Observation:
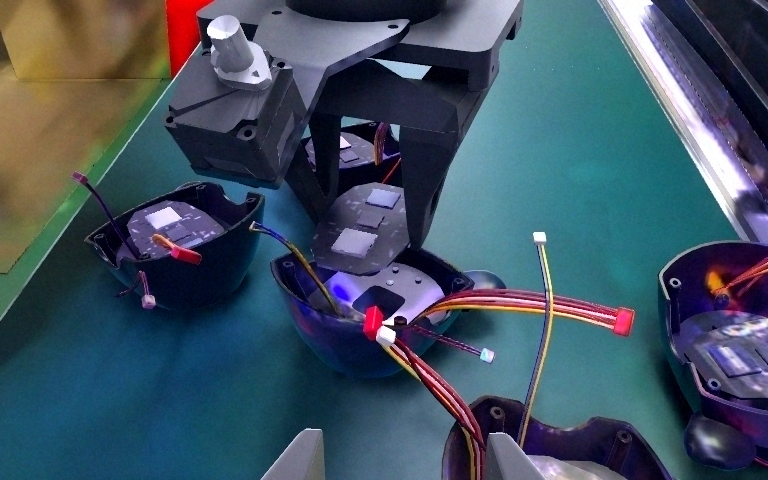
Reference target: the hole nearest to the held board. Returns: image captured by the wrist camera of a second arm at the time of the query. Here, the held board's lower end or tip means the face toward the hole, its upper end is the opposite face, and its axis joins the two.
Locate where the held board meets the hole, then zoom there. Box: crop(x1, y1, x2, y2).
crop(300, 190, 510, 400)
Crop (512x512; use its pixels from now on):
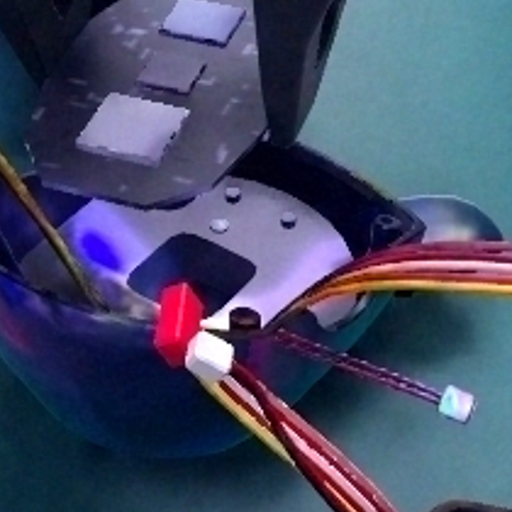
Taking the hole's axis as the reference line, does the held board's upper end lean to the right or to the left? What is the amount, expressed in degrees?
Right, 1°
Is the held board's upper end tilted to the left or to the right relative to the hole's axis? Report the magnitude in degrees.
Right, 1°
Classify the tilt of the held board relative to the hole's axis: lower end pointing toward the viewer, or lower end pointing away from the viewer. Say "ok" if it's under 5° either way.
ok
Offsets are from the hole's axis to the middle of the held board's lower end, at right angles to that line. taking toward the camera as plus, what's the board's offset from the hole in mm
+8.0 mm
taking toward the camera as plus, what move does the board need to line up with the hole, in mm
-8.0 mm
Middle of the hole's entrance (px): [191, 275]
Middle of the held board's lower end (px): [167, 193]
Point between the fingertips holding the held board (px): [175, 102]
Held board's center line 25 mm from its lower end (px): [165, 84]
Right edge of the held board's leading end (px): [200, 192]
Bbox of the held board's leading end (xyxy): [136, 173, 199, 214]
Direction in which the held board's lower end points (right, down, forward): [0.00, 0.79, 0.61]
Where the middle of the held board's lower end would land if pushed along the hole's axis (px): [171, 303]
